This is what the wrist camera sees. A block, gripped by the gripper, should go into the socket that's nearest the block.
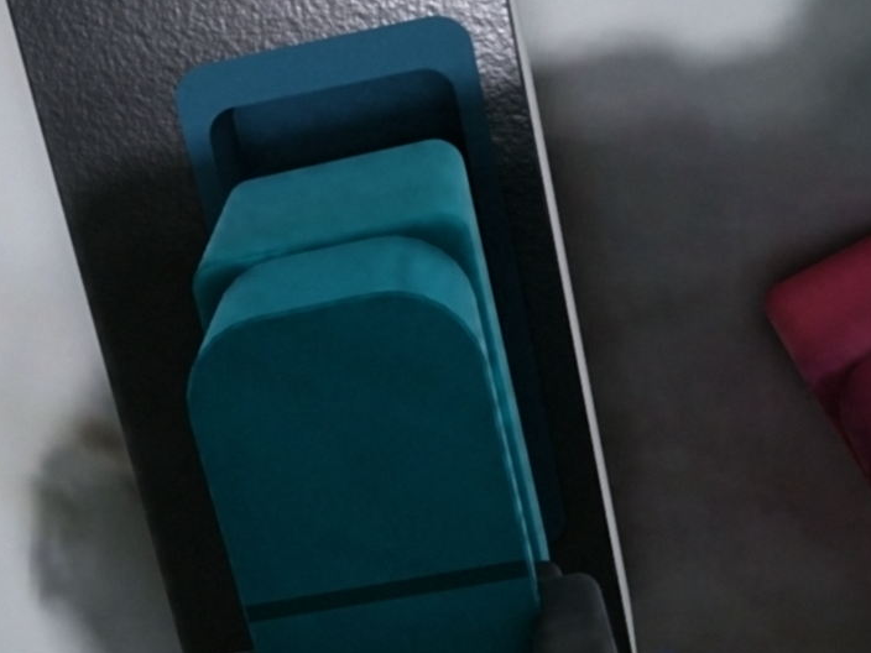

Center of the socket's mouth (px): (373, 312)
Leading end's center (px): (390, 379)
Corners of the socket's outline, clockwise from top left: (203, 113), (449, 62), (538, 506), (305, 533)
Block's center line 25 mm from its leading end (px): (388, 455)
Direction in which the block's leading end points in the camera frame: [0.11, -0.27, 0.96]
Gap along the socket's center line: 12.0 mm
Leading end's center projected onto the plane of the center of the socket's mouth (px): (398, 349)
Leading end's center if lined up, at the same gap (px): (363, 339)
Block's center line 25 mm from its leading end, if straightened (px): (368, 454)
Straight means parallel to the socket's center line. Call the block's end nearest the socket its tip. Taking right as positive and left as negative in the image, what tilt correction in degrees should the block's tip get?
5°
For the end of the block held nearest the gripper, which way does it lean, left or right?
right
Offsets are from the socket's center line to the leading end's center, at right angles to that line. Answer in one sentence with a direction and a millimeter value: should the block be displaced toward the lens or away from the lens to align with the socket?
It should be displaced 4.3 mm toward the lens.
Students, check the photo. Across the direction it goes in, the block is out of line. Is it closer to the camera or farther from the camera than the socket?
Farther
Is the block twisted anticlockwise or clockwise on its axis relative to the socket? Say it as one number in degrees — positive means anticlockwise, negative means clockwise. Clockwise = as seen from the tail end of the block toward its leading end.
1
